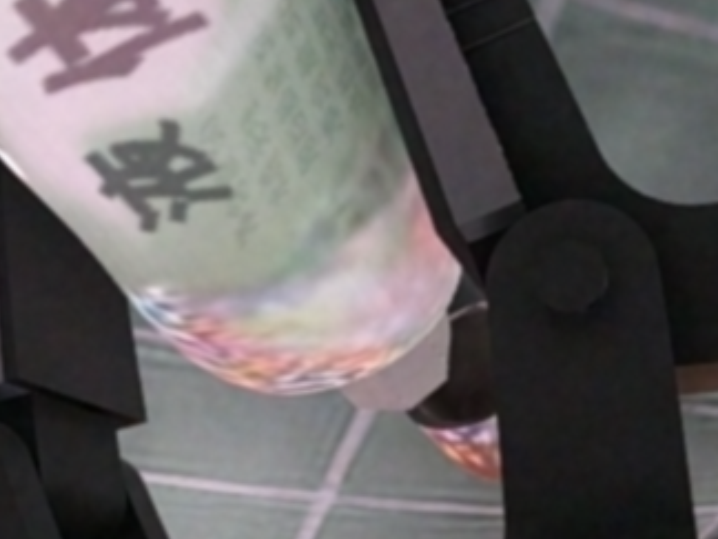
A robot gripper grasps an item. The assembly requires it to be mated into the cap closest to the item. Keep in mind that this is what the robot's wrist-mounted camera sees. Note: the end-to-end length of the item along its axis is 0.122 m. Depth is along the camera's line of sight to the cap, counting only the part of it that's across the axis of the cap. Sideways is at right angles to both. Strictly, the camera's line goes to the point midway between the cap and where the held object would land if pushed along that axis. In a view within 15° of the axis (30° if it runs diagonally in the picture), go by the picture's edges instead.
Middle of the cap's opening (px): (471, 364)
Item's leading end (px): (396, 350)
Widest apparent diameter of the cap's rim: 136 px
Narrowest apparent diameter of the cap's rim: 99 px
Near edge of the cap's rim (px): (503, 406)
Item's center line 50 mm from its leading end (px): (198, 108)
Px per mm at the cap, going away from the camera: 5.2
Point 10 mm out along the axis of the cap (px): (444, 324)
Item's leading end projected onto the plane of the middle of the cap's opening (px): (435, 402)
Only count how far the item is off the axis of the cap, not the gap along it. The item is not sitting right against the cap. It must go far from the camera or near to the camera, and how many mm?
Far from the camera, by 2 mm.
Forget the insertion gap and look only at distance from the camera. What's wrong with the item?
Too close to the camera.
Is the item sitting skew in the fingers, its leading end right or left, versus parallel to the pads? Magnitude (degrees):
Right, 2°
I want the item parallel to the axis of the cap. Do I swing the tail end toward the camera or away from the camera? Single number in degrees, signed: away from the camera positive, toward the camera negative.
9
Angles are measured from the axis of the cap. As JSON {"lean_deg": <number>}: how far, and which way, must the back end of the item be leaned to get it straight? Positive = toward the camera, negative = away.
{"lean_deg": -9}
